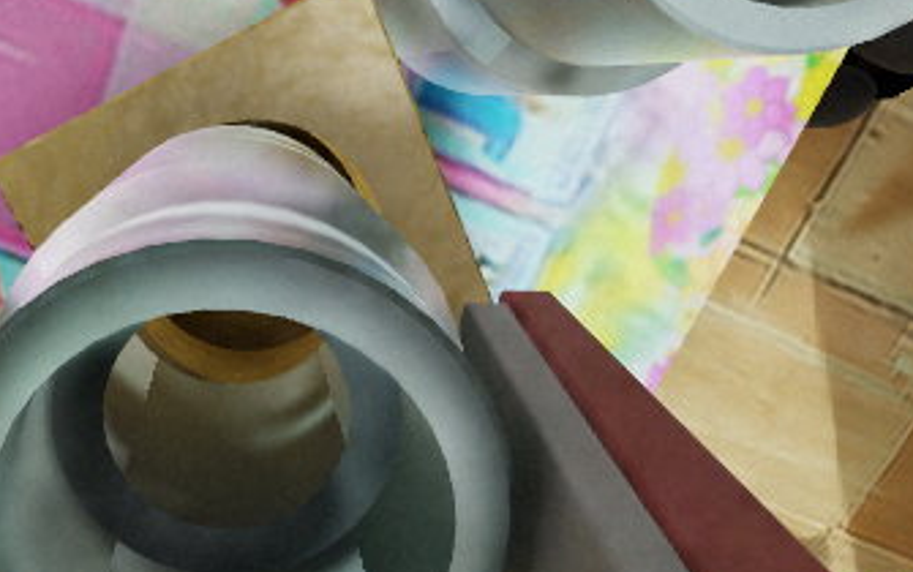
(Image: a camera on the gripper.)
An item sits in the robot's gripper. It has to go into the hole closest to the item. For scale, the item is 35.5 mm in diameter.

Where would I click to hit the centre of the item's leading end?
(232, 273)
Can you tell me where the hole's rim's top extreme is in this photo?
(255, 119)
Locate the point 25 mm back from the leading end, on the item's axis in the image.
(230, 321)
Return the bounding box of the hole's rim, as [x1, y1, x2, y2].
[122, 120, 386, 385]
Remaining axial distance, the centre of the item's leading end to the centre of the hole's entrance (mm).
Can't tell exactly from nearly end-on: probably 1 to 16 mm. A look from the side would help.
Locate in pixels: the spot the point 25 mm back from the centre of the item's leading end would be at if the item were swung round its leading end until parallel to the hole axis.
(239, 318)
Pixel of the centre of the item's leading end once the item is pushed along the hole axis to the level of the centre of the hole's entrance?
(230, 257)
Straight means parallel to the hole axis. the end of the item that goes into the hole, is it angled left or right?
right
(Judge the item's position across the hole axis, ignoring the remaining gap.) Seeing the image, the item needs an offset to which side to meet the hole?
The right
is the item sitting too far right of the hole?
no
